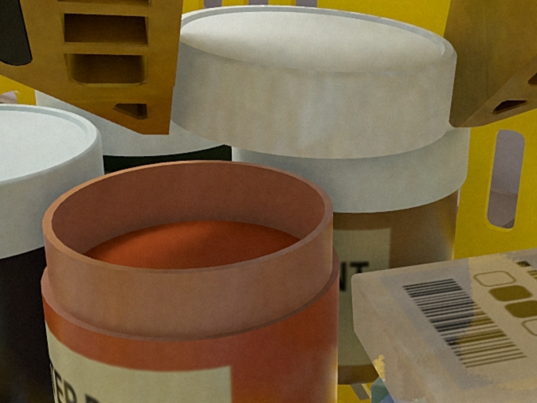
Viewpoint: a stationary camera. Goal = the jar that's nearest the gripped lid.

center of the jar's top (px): (192, 208)
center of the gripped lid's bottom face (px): (308, 110)
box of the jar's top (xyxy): [42, 160, 332, 273]
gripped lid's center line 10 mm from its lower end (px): (312, 60)
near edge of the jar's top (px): (183, 274)
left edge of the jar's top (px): (43, 212)
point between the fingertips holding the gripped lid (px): (310, 105)
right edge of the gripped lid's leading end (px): (444, 117)
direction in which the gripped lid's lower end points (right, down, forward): [-0.10, 0.93, 0.36]
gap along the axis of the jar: 0.0115 m
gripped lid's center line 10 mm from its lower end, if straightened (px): (308, 59)
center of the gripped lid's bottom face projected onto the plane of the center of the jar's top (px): (308, 166)

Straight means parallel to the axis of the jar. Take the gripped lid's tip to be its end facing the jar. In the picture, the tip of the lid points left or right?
left

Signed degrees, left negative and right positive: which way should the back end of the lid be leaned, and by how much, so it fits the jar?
-3°

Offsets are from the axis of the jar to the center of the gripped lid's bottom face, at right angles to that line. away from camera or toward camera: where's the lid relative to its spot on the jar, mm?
away from camera, 19.7 mm

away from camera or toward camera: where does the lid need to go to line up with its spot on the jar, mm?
toward camera, 19.7 mm

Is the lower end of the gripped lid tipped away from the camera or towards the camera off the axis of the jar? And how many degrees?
1 degree away

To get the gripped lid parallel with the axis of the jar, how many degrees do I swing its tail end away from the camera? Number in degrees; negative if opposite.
1
